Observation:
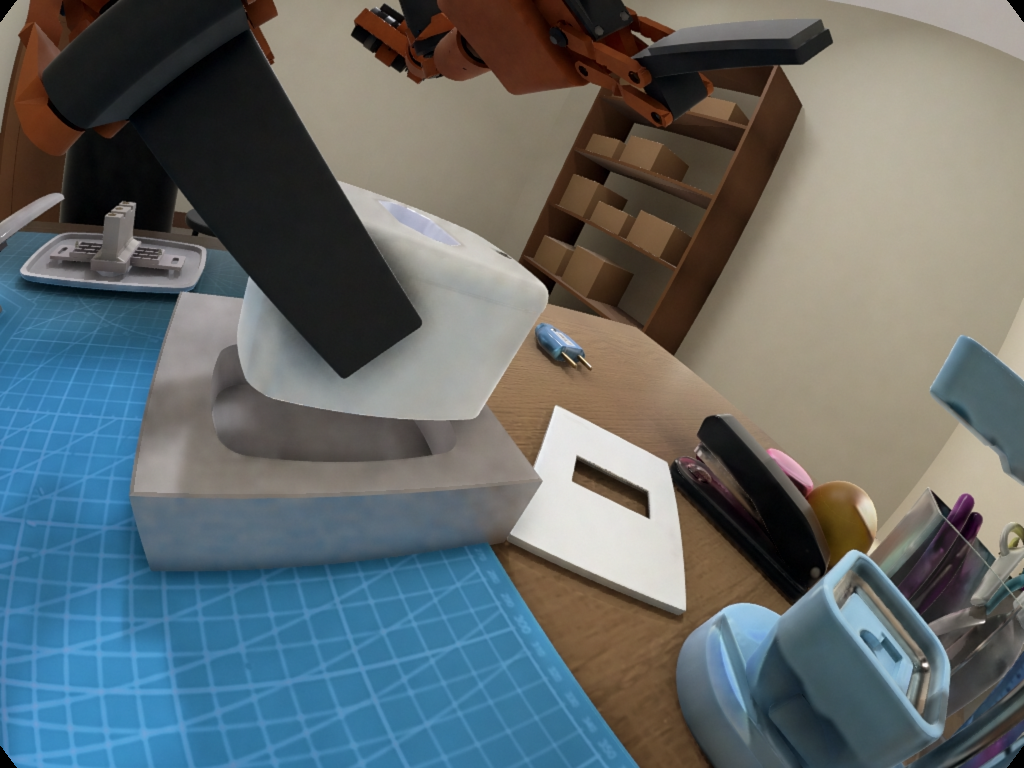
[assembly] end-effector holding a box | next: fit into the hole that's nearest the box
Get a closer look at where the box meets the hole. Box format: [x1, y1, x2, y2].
[120, 160, 630, 670]
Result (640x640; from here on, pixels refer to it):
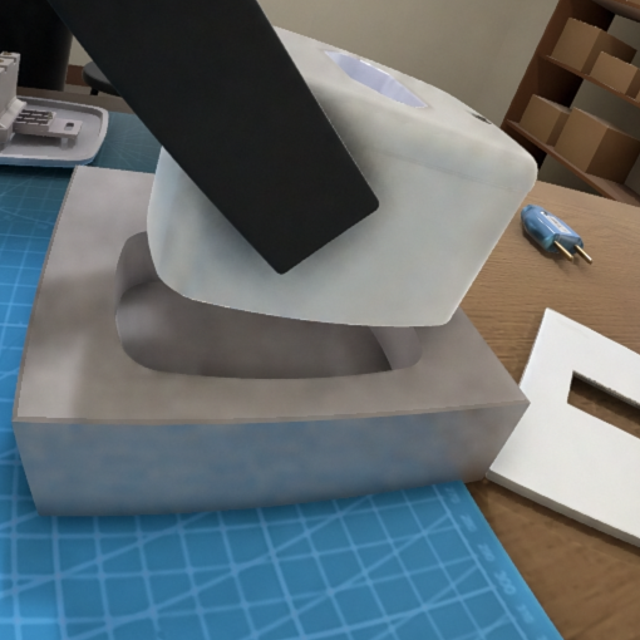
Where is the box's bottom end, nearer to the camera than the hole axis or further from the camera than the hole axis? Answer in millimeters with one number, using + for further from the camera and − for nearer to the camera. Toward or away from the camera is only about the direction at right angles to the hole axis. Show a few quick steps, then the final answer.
Lower end at [298, 249], hole at [266, 295]
Gap along the axis ≈ 15.0 mm
Pushed straight in, it lands at [286, 297]
Its miss has a component of 3.3 px further from the camera
Scale that way ≈ 2.12 px/mm
Offset = 3.3 / 2.12 = 1.6 mm
Final answer: 1.6
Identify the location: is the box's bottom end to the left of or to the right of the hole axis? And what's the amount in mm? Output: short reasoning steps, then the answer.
Lower end at [298, 249], hole at [266, 295]
Gap along the axis ≈ 15.0 mm
Pushed straight in, it lands at [286, 297]
Its miss has a component of 19.2 px to the right
Scale that way ≈ 3.69 px/mm
Offset = 19.2 / 3.69 = 5.2 mm
Final answer: Right, 5.2 mm
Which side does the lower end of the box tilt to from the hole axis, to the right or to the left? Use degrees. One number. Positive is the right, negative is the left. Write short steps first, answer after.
Lower end at [298, 249]
30 mm back along its center line: [342, 143]
If it were straight, that would be at [332, 140]
The difference has a component of 10.6 px to the right
At about 4.23 px/mm, that's 10.6 / 4.23 = 2.5 mm
Its rear end leans asin(2.5 / 30) = 5° that way, so its lower end points to the left
Final answer: -5
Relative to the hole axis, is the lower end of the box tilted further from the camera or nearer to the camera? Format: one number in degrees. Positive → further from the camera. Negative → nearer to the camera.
-1
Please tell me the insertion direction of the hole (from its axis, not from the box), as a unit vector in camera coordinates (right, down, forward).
[-0.40, 0.82, 0.42]
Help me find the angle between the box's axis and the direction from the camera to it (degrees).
62°
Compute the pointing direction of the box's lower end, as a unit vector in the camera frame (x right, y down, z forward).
[-0.47, 0.80, 0.37]
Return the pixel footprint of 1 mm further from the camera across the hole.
2.1
